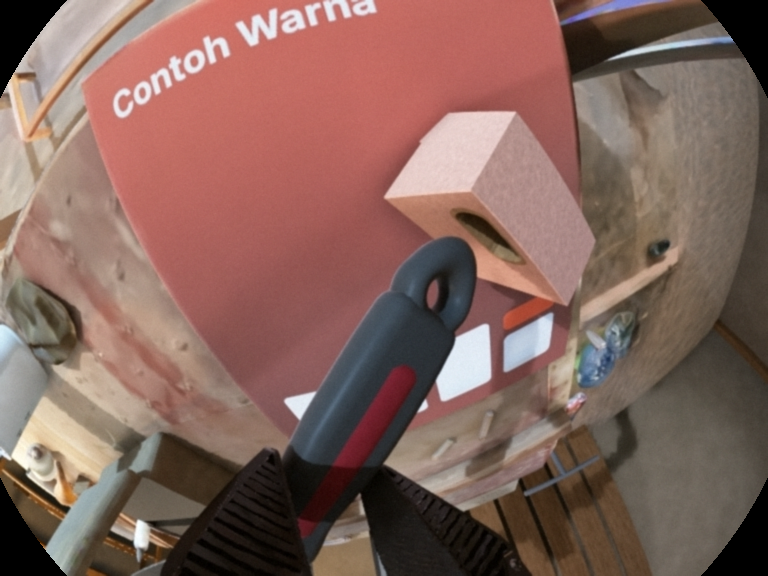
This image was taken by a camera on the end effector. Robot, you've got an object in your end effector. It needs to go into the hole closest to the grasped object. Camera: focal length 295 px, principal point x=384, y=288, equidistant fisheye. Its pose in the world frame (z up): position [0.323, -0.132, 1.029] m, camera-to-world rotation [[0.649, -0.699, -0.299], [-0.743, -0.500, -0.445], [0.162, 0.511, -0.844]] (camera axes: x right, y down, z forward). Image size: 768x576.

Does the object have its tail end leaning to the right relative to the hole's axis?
yes
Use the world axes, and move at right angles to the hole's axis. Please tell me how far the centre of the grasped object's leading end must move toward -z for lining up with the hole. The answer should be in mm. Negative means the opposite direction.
-3.7
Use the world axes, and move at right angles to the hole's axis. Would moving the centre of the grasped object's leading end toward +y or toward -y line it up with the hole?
-y
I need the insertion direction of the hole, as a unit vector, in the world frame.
[0.93, 0.02, -0.36]
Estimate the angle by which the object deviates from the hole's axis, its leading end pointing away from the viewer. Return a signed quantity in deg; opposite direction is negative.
10
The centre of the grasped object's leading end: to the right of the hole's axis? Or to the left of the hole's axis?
left
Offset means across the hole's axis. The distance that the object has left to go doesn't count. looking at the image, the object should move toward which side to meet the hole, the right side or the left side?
the right side
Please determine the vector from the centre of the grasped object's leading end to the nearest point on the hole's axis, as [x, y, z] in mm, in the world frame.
[1.6, -6.0, 3.7]
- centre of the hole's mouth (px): x=489, y=238
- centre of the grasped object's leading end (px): x=462, y=241
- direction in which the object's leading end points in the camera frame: [0.51, -0.84, 0.20]
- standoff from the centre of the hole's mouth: 5.8 mm
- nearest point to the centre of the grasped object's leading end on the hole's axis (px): x=481, y=252
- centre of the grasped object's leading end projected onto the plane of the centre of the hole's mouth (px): x=470, y=226
